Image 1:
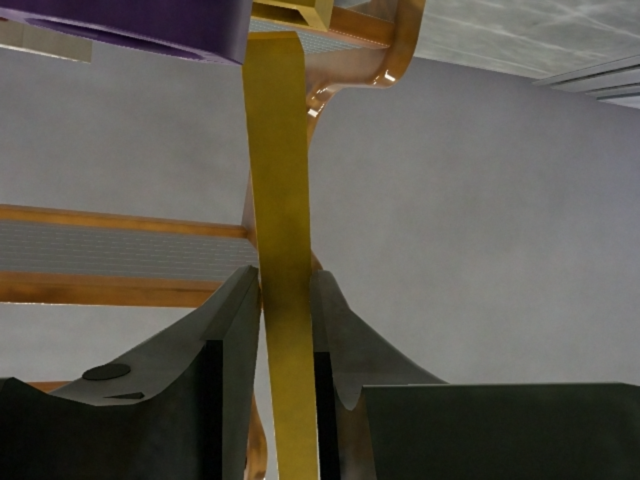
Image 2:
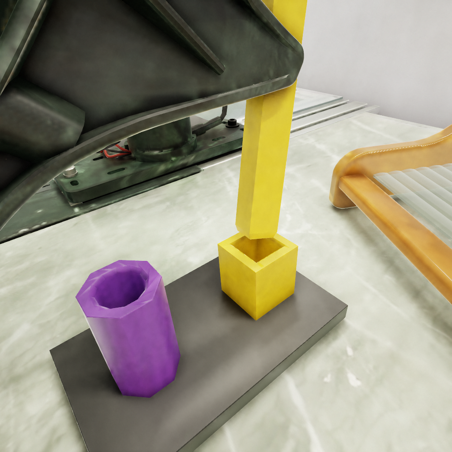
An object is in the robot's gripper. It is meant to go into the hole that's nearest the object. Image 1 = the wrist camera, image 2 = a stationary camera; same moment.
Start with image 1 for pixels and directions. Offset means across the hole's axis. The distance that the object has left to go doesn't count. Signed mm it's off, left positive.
-2.0 mm

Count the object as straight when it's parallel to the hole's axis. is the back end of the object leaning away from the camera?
yes

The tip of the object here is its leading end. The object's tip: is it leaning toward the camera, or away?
toward

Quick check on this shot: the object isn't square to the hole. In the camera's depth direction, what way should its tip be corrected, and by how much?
Away from the camera, 15°

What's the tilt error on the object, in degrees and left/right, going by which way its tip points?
13° left
